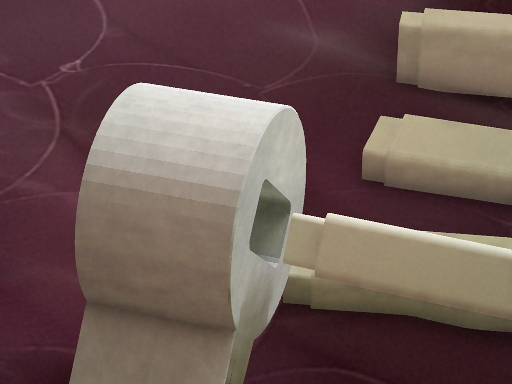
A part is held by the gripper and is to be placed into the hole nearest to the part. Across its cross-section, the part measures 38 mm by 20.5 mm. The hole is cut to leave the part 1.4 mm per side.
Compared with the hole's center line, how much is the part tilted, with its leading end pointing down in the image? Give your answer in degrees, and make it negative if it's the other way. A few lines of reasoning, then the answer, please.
Leading end at [298, 239]
50 mm back along its center line: [451, 270]
If it were straight, that would be at [451, 267]
The difference has a component of 3.2 px down in the image
At about 3.19 px/mm, that's 3.2 / 3.19 = 1.0 mm
Its back end leans asin(1.0 / 50) = 1° that way, so its leading end points up in the image
Final answer: -1
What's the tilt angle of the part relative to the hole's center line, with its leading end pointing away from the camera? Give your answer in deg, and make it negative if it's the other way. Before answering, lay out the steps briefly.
If it were straight, the part would be seen about 76° from end-on
It's seen about 77° from end-on
Its back end leans 77 - 76 = 1° away from the camera, so its leading end points toward the camera
Final answer: -1
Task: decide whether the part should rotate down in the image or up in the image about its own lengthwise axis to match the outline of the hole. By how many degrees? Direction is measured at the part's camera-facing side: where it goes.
Up, 9°
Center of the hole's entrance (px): [271, 224]
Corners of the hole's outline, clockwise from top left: [263, 176], [292, 203], [277, 269], [247, 248]
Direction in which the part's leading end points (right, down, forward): [-0.95, -0.19, 0.26]
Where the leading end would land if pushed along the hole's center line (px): [269, 233]
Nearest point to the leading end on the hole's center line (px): [300, 230]
